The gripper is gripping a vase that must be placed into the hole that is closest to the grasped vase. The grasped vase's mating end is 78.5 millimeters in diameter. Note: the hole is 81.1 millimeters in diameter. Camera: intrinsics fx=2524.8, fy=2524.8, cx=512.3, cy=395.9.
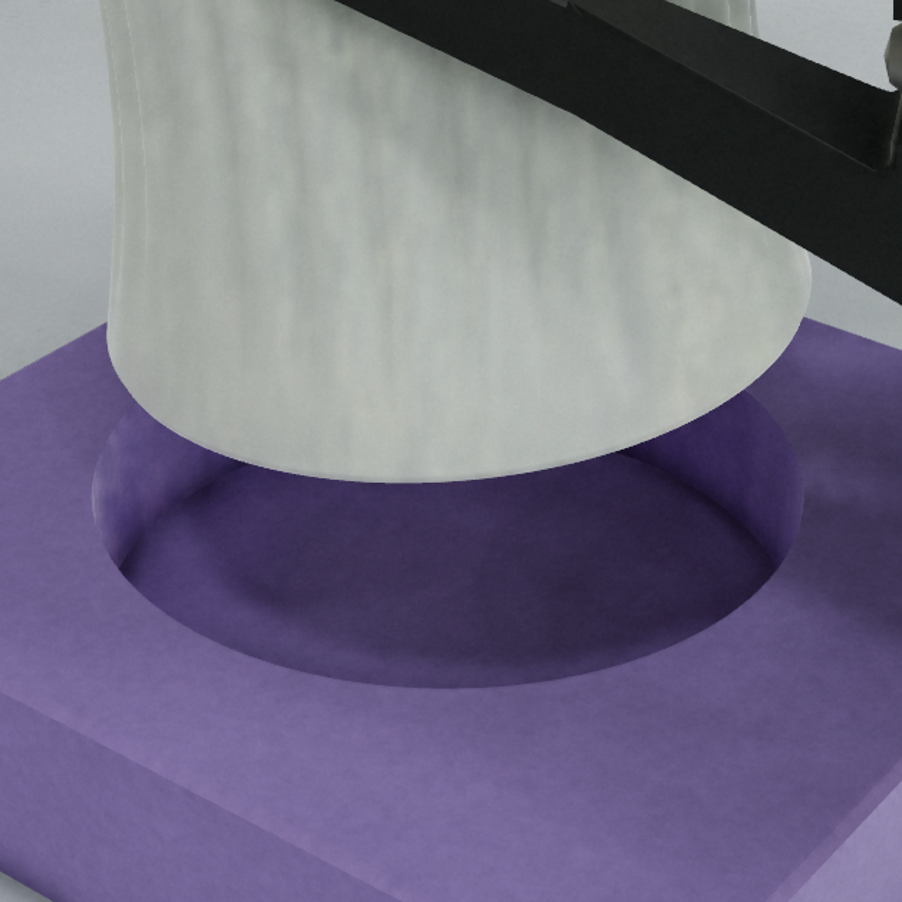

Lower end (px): x=459, y=300
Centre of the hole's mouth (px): x=449, y=472
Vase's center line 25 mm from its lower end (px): x=438, y=95
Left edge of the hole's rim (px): x=94, y=472
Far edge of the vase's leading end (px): x=459, y=153
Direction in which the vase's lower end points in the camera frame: [0.08, 0.86, 0.50]
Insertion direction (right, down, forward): [-0.01, 0.86, 0.51]
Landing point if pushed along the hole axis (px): x=458, y=453
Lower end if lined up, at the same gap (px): x=449, y=318

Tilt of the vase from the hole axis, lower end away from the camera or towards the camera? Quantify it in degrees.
Towards, 0.5°

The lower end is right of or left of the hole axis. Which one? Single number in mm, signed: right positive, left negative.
+1.1

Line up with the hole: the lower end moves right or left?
Left

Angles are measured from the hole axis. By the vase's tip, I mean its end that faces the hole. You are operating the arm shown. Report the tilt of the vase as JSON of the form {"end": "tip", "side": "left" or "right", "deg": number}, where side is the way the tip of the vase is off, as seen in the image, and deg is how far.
{"end": "tip", "side": "right", "deg": 5.2}

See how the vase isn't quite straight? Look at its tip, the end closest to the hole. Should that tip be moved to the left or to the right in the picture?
Left

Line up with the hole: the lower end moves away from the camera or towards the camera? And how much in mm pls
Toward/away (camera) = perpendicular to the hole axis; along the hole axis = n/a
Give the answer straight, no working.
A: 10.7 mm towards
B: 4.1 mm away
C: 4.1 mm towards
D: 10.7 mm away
C

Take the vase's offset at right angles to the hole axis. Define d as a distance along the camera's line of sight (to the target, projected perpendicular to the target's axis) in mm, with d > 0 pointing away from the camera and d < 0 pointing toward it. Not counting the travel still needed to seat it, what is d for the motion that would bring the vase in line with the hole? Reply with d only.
-4.1
